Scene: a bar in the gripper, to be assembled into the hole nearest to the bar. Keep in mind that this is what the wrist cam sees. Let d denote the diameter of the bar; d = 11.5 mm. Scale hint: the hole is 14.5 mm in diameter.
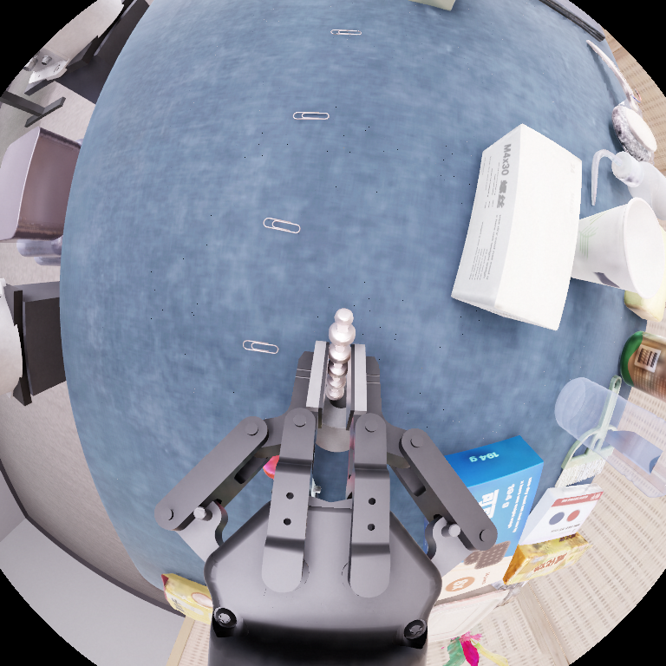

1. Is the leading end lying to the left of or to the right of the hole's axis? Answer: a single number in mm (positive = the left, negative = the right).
+4
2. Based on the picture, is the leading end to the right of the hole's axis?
no
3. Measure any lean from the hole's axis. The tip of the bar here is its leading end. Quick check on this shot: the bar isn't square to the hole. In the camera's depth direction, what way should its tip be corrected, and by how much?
Toward the camera, 12°
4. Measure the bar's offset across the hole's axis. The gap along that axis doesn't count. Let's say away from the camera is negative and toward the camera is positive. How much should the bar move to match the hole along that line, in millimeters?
+2 mm
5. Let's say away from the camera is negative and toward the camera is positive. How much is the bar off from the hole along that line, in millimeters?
-2 mm
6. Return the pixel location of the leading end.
(334, 392)
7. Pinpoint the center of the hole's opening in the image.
(340, 398)
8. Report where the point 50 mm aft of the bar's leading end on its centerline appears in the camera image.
(339, 351)
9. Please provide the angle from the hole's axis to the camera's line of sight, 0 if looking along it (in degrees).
33°
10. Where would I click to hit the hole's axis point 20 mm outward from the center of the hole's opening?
(343, 380)
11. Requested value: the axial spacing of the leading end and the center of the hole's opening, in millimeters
4 mm
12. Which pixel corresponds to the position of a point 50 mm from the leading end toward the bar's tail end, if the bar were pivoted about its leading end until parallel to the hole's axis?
(340, 335)
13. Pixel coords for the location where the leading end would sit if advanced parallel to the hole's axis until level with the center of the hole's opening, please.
(334, 395)
